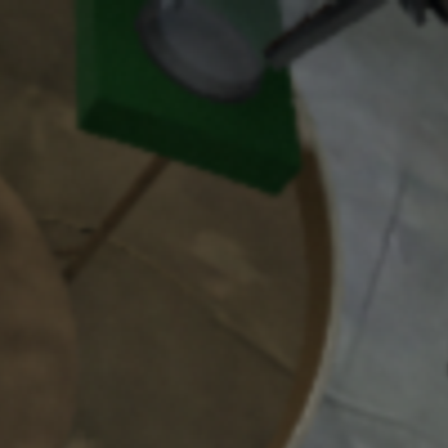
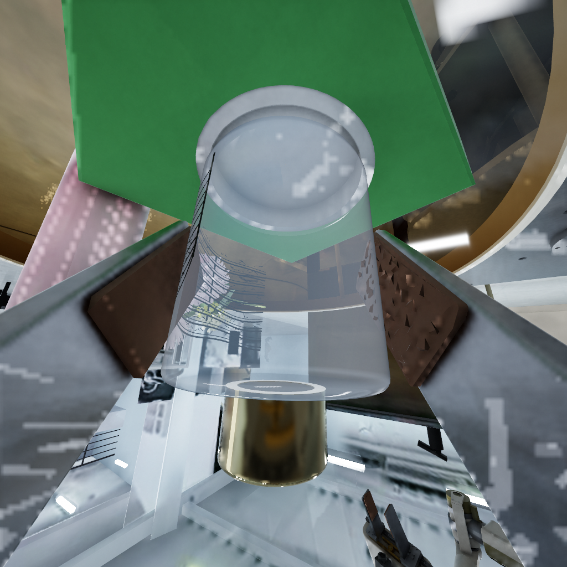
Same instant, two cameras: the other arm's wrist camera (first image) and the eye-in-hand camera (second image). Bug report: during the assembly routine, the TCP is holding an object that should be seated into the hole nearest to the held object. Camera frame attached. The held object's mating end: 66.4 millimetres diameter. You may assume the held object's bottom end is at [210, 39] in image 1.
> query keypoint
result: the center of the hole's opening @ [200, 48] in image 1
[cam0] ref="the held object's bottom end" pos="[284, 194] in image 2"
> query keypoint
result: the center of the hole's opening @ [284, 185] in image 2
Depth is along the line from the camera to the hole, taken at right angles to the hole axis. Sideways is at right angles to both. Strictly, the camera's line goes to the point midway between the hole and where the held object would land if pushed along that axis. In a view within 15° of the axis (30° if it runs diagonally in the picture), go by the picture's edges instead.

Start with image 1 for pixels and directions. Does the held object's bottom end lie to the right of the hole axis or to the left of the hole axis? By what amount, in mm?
1.5 mm right
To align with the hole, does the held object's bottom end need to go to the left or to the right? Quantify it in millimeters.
1.5 mm left
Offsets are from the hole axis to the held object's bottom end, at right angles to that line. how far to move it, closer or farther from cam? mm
closer, 3.4 mm
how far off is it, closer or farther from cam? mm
farther, 3.4 mm
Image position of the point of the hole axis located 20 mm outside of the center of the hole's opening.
[214, 27]
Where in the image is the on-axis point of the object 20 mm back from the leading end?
[225, 17]
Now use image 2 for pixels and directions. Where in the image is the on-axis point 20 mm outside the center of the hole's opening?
[283, 222]
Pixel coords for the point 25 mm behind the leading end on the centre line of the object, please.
[282, 244]
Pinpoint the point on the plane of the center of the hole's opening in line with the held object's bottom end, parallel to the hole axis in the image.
[284, 179]
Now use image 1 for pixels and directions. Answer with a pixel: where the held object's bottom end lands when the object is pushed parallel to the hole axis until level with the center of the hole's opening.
[204, 47]
